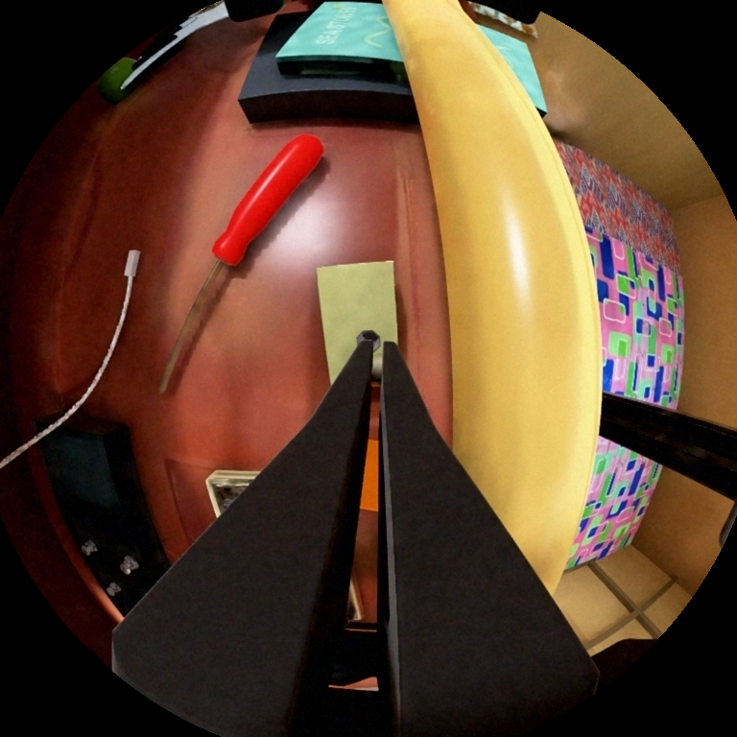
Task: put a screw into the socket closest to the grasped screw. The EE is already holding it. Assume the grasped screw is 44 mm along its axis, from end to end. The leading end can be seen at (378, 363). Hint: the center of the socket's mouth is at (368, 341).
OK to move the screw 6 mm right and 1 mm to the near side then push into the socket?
Not yet. That move goes the wrong way. Swing the screw's tail end 17 deg to the far side, pivoting on its leading end. Move the screw 6 mm left and 1 mm to the near side. Then slide it straight in.

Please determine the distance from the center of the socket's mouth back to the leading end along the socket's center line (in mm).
19

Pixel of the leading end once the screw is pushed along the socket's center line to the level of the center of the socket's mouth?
(381, 347)

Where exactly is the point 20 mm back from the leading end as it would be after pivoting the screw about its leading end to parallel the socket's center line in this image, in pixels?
(375, 387)

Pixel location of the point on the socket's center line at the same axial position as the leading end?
(364, 356)
